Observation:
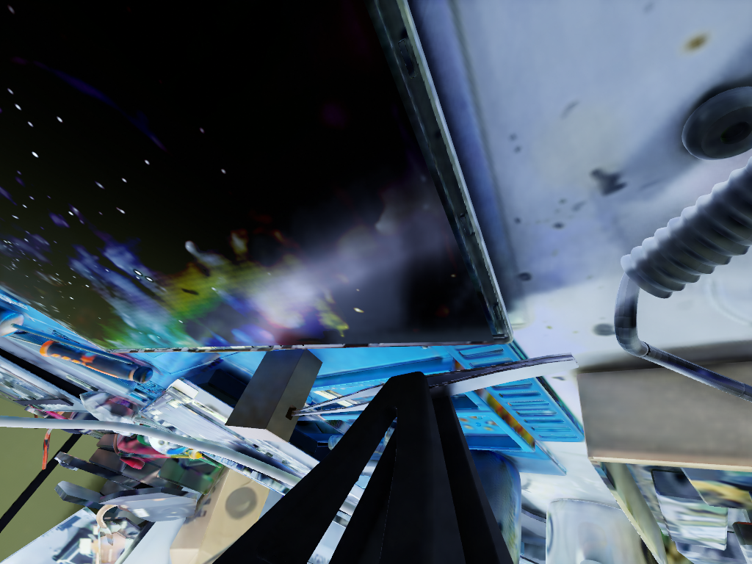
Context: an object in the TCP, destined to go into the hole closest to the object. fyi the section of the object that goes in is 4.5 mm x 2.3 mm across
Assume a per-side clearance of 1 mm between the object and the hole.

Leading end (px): (292, 413)
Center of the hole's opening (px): (291, 412)
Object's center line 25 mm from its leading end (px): (328, 406)
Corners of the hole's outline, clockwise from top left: (291, 403), (296, 407), (291, 420), (285, 416)
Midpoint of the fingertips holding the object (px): (419, 385)
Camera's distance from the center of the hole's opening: 17.4 cm
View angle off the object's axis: 37.6°
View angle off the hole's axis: 39.4°
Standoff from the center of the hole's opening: 3.6 mm
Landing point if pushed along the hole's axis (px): (287, 413)

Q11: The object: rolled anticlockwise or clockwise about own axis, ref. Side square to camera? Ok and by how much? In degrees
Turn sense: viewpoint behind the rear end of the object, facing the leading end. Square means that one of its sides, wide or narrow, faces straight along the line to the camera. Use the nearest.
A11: Can't tell exactly from this view: probably between 43.0° clockwise and 10.0° clockwise. A closer look or another angle would help.

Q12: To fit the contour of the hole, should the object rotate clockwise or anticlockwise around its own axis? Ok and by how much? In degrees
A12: Can't tell exactly from this view: somewhere between 20.0° clockwise and 12.0° anticlockwise. I'd look again from closer, or from another side.

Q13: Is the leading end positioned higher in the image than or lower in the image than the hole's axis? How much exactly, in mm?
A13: 0.5 mm lower

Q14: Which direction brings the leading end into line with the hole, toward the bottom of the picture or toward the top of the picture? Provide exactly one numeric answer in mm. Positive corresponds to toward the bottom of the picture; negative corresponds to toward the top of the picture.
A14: -0.5

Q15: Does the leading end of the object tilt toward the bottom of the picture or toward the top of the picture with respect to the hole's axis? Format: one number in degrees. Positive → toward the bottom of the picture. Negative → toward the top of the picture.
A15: 7.8

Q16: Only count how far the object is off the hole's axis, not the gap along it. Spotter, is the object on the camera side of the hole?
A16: Yes

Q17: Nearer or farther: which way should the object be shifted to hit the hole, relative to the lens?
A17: Farther

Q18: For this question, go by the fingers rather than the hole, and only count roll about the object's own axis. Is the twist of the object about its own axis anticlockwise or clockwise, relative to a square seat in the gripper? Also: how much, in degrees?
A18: Hard to tell from this view: somewhere between 1.0° anticlockwise and 34.0° anticlockwise. A closer look or another angle would help.
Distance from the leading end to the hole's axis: 2.2 mm
